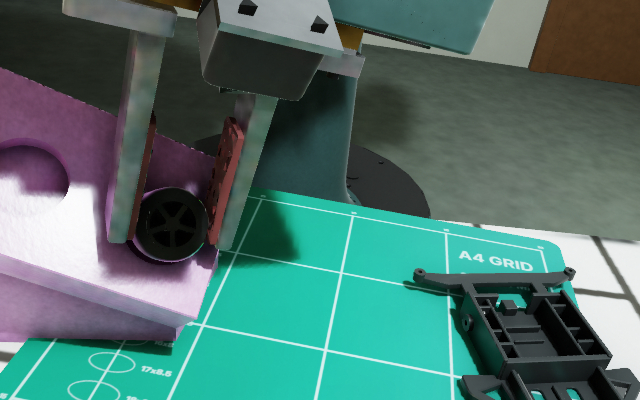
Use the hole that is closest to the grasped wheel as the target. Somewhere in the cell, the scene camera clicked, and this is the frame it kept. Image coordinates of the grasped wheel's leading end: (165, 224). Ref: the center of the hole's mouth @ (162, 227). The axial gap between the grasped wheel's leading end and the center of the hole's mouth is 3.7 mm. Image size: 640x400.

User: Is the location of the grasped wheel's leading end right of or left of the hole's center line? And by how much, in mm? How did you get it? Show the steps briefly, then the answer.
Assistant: Leading end at (165, 224), hole at (162, 227)
Gap along the axis ≈ 3.7 mm
Pushed straight in, it lands at (163, 227)
Its miss has a component of 0.7 px right
Scale that way ≈ 2.96 px/mm
Offset = 0.7 / 2.96 = 0.2 mm
=> Right, 0.2 mm

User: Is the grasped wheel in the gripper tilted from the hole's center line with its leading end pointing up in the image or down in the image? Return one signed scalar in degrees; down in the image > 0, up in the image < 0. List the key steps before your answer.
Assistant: Leading end at (165, 224)
10 mm back along its center line: (172, 224)
If it were straight, that would be at (172, 216)
The difference has a component of 7.1 px down in the image
At about 2.98 px/mm, that's 7.1 / 2.98 = 2.4 mm
Its rear end leans asin(2.4 / 10) = 14° that way, so its leading end points up in the image
=> -14

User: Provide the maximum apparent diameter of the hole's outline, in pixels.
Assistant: 79 px

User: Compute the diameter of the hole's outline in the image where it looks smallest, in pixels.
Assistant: 74 px

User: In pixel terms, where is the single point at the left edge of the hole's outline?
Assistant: (122, 222)

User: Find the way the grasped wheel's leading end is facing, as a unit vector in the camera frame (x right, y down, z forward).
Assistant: [-0.44, 0.04, 0.90]

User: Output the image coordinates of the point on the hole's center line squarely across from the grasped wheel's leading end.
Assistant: (164, 224)
